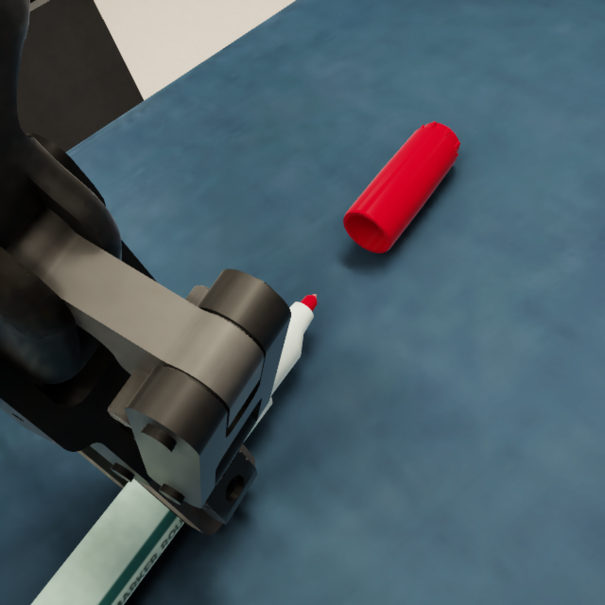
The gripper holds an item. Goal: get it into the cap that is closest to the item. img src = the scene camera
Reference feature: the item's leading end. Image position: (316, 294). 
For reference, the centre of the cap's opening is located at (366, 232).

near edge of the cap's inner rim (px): (374, 222)
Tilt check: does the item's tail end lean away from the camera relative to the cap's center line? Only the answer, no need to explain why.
no
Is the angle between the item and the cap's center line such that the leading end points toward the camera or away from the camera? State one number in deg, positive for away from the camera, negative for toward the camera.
2
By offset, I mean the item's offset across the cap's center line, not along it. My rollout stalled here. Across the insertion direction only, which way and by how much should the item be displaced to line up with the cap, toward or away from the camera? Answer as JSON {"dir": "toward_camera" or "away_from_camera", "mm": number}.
{"dir": "away_from_camera", "mm": 2.0}
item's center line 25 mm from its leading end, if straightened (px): (264, 358)
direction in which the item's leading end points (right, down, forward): [0.55, -0.71, 0.45]
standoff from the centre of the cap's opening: 27.3 mm
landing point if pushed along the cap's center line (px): (367, 229)
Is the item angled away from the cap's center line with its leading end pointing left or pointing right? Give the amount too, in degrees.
1 deg left
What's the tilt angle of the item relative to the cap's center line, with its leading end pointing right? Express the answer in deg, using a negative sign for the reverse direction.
-1
